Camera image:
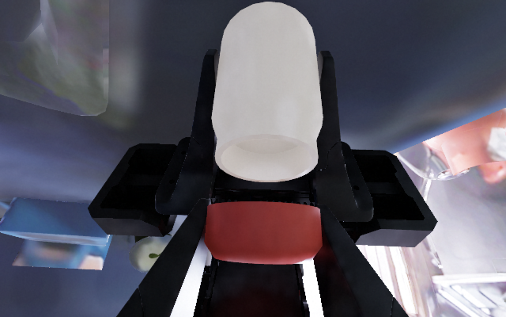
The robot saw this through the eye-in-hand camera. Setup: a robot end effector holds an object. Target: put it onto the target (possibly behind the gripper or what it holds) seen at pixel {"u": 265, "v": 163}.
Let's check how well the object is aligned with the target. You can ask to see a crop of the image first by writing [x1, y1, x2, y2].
[160, 80, 370, 290]
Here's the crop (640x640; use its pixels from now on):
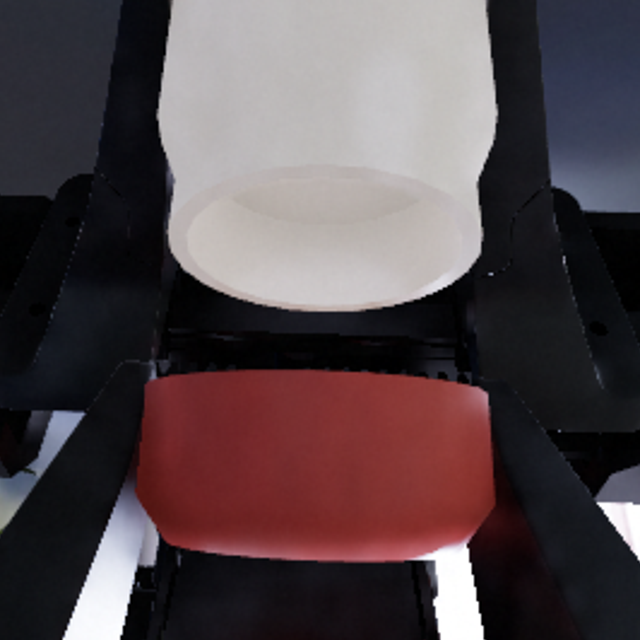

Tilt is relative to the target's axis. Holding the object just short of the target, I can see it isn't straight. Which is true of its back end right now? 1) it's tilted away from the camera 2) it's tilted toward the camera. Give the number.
1

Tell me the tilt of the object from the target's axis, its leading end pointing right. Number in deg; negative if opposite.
0

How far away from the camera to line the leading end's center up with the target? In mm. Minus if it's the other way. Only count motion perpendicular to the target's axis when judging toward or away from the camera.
-17.5

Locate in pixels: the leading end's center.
x=313, y=394

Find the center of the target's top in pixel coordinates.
x=322, y=253

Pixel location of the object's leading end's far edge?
x=313, y=409

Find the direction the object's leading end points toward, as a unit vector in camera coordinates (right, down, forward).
[0.03, -0.94, 0.33]

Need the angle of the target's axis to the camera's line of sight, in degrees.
63

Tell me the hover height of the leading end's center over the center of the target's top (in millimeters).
10.9

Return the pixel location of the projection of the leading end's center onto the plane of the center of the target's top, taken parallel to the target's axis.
x=315, y=312
